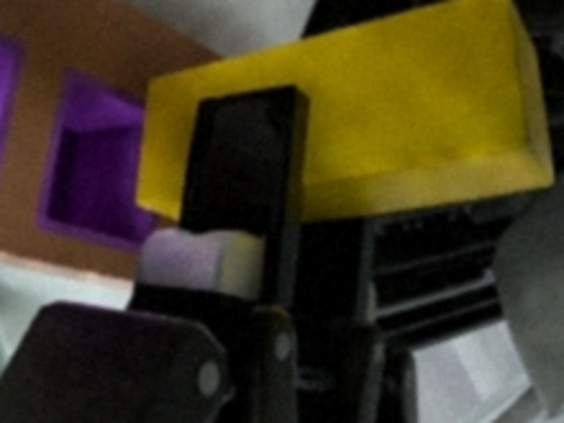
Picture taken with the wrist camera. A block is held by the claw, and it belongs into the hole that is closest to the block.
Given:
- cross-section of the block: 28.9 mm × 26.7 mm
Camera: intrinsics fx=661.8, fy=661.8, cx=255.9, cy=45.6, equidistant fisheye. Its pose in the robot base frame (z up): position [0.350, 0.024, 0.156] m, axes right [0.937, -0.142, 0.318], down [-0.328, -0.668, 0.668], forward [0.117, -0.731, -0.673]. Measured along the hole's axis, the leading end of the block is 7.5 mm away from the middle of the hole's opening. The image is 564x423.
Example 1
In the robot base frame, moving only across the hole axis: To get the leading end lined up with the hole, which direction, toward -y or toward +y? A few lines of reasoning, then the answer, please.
Move toward the bottom of the picture ≈ -0.2 mm, along [-0.22, -0.56, 0.80]
Move further from the camera ≈ -14.4 mm, along [0.65, -0.69, -0.31]
y: -0.2 × -0.56 + -14.4 × -0.69 = 10.0 mm
Answer: +y
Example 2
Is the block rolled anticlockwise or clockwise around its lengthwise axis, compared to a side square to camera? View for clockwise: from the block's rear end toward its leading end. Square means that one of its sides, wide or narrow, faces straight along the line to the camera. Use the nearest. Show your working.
Across its leading end, its midline runs from (174, 220) to (184, 100)
Square to the camera, that would run from (190, 220) to (168, 95)
So it's rolled about 23° clockwise
Answer: clockwise
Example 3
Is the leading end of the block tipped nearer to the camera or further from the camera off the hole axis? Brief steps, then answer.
If it were straight, the block would be seen about 45° from end-on
It's seen about 52° from end-on
Its rear end leans 52 - 45 = 7° further from the camera, so its leading end points nearer to the camera
Answer: nearer
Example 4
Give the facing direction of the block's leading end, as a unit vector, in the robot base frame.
[-0.80, -0.39, -0.45]
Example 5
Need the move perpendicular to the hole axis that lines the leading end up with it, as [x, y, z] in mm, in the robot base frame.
[-9.4, 10.1, 4.2]
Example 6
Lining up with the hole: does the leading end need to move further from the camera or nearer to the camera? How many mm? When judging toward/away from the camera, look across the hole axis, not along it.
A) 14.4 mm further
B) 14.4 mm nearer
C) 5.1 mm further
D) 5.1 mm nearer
B
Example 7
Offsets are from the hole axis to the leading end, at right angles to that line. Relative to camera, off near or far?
Far
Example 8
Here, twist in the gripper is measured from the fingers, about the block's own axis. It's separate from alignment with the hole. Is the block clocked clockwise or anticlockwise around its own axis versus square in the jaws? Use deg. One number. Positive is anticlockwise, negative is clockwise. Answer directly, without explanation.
1
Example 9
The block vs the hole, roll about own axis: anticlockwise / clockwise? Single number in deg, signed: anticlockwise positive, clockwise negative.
-1
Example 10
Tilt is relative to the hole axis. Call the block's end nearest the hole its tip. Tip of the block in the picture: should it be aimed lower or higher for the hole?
higher
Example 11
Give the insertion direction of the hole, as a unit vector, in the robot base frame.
[-0.72, -0.45, -0.52]
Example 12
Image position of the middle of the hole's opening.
(109, 165)
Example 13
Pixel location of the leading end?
(179, 158)
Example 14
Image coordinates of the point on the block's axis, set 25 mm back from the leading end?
(273, 141)
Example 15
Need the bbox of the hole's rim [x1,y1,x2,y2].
[45, 78, 164, 244]
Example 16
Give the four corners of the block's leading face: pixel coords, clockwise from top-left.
(147, 78), (218, 119), (210, 232), (132, 205)
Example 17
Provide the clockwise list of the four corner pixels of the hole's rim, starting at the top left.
(71, 78), (164, 119), (146, 244), (45, 218)
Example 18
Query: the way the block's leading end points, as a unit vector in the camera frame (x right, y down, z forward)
[-0.84, 0.23, 0.49]
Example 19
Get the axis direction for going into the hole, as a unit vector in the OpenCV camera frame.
[-0.78, 0.19, 0.60]
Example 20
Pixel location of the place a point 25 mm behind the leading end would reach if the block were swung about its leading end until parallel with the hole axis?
(266, 147)
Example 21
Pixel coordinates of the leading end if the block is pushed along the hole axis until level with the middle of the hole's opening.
(156, 160)
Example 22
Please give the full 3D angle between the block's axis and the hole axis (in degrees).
7°
